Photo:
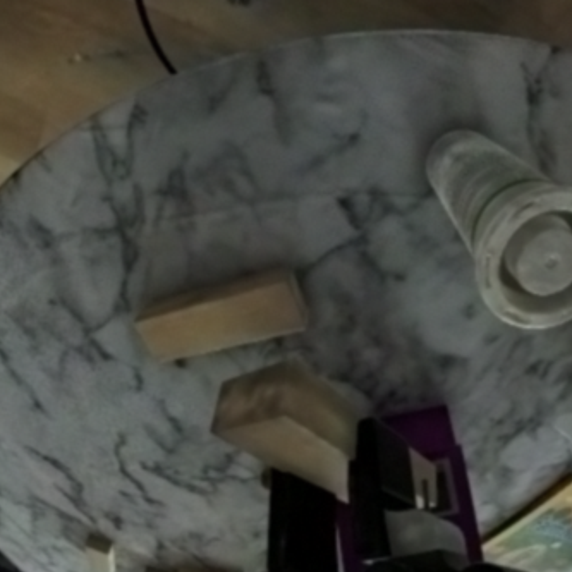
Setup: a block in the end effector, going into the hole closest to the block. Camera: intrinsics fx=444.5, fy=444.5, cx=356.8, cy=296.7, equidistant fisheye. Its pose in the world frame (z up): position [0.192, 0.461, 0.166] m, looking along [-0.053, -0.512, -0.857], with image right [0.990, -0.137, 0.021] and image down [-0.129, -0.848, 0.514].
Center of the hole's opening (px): (411, 493)
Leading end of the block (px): (404, 491)
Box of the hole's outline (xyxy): [371, 463, 452, 523]
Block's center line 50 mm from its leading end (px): (315, 439)
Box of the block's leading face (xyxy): [373, 465, 437, 515]
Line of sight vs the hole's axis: 6°
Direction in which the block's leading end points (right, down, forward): [0.54, 0.59, 0.60]
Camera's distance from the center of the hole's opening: 17.4 cm

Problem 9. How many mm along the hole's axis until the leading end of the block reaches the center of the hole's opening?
Unclear from nearly end-on: roughly 5 to 24 mm. A side view would settle it.
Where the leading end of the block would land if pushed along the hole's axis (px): (409, 493)

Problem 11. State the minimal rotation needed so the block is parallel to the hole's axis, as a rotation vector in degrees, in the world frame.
[16, 12, -17]

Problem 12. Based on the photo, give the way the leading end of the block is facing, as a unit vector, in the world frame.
[0.43, -0.88, -0.20]

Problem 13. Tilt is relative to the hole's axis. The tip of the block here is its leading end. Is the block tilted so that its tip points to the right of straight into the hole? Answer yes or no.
yes

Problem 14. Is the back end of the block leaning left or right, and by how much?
Left, 22°

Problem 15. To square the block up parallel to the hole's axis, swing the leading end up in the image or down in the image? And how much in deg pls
Up, 14°

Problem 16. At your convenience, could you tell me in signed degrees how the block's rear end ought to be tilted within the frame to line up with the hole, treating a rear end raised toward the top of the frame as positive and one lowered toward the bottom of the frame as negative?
-14°
